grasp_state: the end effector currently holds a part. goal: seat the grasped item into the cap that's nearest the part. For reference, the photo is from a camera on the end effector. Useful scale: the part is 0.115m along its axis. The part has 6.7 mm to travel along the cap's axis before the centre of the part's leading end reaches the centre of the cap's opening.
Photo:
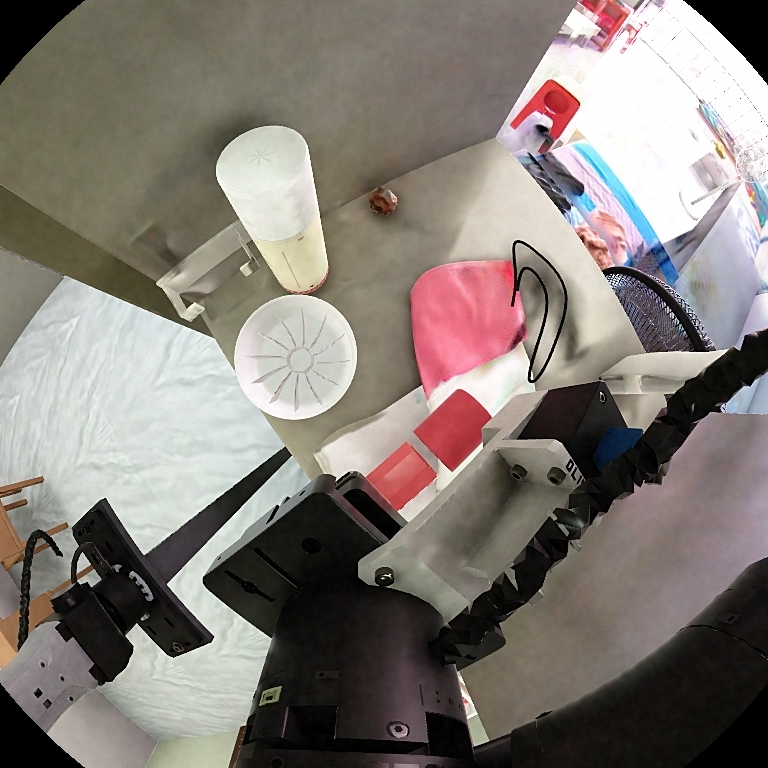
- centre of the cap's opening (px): (432, 451)
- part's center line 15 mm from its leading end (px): (403, 476)
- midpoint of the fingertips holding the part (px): (367, 500)
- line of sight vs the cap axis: 89 degrees
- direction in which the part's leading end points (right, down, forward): [0.74, -0.67, 0.02]
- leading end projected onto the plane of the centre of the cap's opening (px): (431, 451)

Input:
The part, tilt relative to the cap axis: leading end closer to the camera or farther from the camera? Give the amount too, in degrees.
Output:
1 degree closer

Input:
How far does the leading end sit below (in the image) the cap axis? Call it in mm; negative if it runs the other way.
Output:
-0.6
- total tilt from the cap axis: 2 degrees
